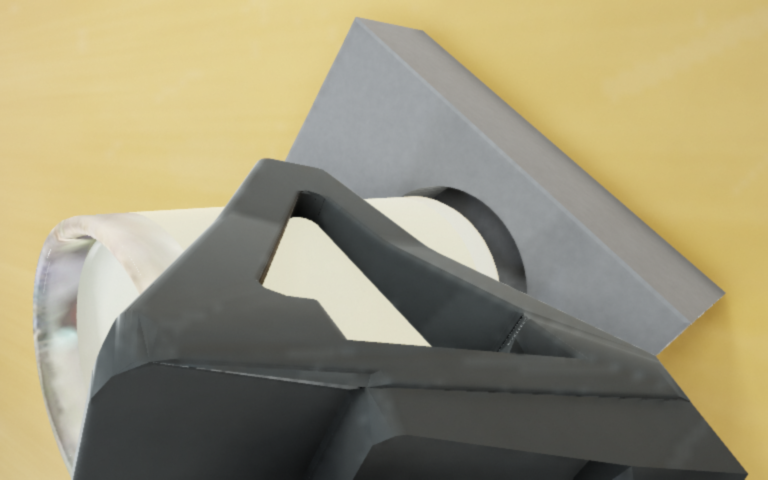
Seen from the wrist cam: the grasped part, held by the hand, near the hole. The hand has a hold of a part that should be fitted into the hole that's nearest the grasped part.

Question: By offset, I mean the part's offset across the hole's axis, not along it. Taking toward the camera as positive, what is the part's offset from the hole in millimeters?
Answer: -3 mm

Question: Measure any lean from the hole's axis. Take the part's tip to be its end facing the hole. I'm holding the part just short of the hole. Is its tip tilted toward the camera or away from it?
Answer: Toward the camera.

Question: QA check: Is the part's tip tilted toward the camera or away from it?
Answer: The tip is tilted 3° toward the camera.
